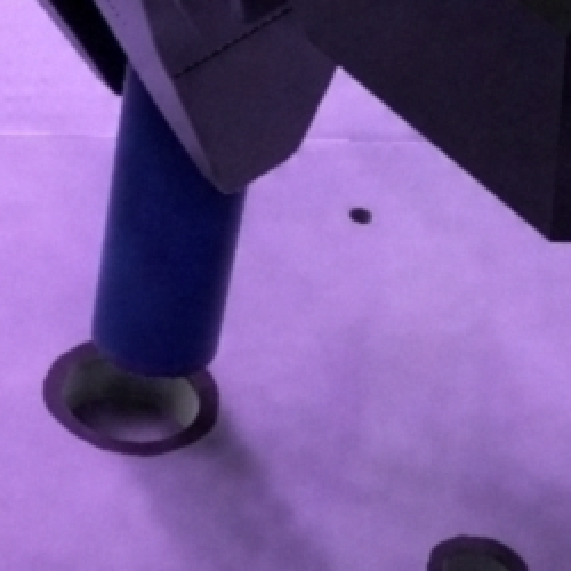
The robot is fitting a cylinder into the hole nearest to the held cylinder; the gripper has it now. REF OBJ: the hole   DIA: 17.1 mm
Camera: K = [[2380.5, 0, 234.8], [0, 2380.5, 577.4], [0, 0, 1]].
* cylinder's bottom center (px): (154, 339)
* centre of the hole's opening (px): (131, 395)
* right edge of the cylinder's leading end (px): (217, 350)
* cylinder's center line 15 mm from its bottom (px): (170, 241)
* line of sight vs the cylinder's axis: 51°
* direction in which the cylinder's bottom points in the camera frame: [-0.15, 0.70, 0.70]
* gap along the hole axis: 8 mm
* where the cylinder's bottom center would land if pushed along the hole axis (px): (146, 386)
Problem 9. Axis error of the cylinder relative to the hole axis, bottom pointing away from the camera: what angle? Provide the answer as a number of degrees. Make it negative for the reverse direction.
-1
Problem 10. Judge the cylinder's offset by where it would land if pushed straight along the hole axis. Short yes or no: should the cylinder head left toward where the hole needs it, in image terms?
Yes
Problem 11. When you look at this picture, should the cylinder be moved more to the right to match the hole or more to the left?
left
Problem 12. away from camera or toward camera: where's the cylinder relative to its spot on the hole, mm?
away from camera, 2 mm
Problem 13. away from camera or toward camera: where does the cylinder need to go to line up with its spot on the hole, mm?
toward camera, 2 mm
